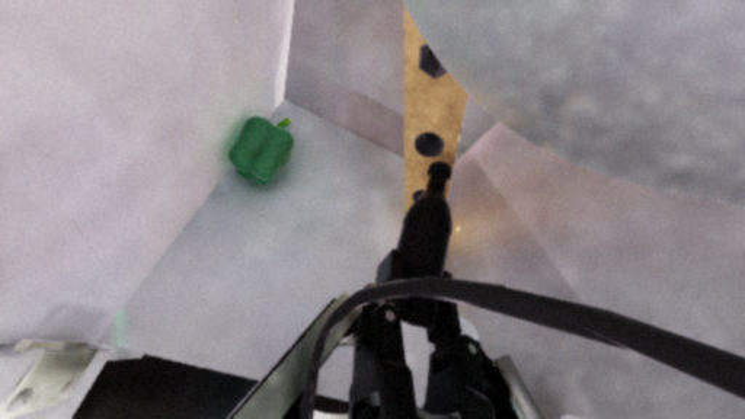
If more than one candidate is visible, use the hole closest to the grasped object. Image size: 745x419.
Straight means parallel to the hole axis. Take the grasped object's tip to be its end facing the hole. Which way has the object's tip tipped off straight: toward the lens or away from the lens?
Toward the lens, by 14.2°.
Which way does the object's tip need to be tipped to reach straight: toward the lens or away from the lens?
Away from the lens, by 14.2°.
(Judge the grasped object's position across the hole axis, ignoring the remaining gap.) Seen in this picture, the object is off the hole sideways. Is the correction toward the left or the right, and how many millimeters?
Toward the left, 13.1 mm
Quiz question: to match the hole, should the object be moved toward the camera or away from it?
Toward it
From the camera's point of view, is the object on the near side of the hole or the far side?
The far side.
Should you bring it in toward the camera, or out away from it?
In toward the camera
